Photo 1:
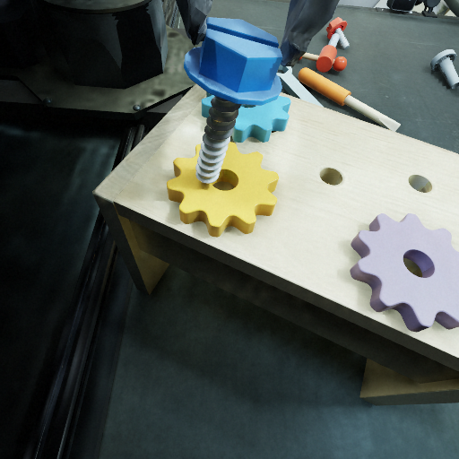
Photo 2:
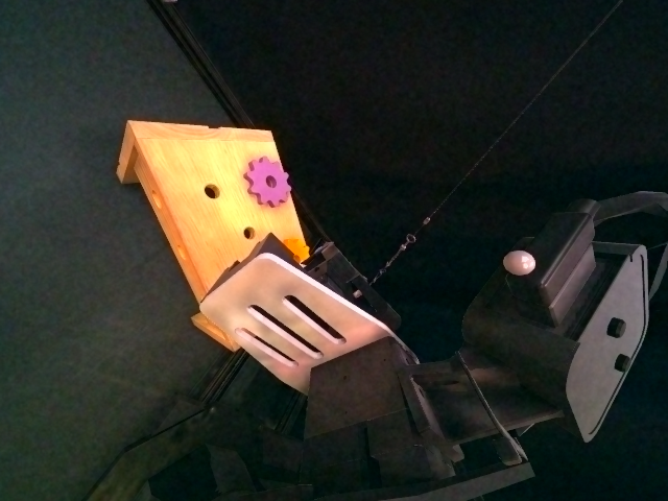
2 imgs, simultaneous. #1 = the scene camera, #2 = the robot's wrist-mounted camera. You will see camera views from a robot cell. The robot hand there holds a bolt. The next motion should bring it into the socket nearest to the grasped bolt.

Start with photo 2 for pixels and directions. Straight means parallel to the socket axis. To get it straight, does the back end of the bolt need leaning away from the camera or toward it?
Away from the camera

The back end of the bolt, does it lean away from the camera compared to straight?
No

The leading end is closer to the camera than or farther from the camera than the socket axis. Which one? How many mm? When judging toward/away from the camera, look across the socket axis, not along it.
farther, 7.9 mm

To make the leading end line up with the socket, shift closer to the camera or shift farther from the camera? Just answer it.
closer

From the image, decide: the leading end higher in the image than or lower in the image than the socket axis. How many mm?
lower, 4.2 mm

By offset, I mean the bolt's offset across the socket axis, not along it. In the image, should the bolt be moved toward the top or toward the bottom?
Top
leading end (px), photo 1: (206, 176)
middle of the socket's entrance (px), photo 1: (224, 179)
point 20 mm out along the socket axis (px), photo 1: (227, 147)
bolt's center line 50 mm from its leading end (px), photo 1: (235, 67)
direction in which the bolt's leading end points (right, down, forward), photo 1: [-0.26, 0.58, 0.77]
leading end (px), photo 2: (303, 264)
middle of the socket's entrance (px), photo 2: (296, 260)
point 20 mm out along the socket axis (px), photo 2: (307, 260)
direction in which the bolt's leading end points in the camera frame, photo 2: [-0.62, 0.10, 0.78]
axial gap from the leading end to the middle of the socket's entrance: 4.1 mm
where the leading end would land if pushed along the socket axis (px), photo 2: (301, 264)
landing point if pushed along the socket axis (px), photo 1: (206, 181)
